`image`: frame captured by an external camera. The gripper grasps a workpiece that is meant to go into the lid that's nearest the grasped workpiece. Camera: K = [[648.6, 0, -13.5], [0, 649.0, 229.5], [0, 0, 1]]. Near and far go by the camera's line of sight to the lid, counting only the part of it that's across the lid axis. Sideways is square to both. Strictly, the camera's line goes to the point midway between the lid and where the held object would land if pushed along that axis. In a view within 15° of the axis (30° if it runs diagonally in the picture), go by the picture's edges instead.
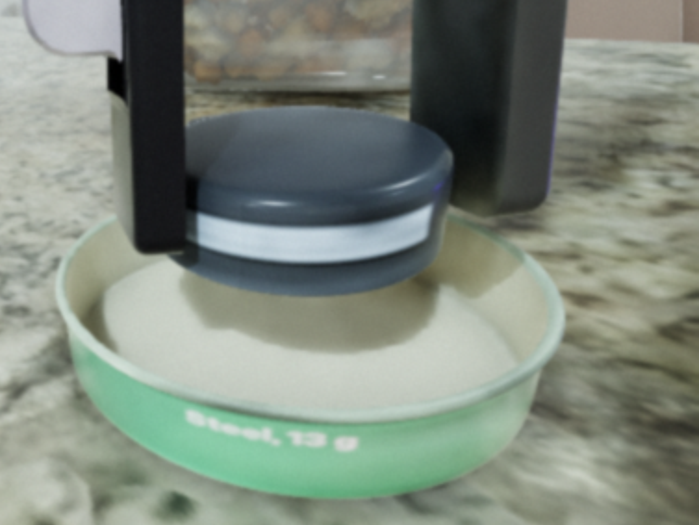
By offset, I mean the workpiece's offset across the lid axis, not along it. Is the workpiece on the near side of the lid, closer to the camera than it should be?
Yes

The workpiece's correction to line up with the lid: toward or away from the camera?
Away

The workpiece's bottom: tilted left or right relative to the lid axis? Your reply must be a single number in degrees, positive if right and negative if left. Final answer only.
-1

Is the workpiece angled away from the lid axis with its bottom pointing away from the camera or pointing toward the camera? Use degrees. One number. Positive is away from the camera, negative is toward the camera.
1
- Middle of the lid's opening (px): [275, 265]
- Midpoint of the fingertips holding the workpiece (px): [302, 221]
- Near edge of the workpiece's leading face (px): [284, 298]
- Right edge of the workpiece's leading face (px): [439, 235]
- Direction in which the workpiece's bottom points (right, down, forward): [0.15, 0.89, 0.43]
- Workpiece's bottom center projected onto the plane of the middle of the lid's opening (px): [284, 276]
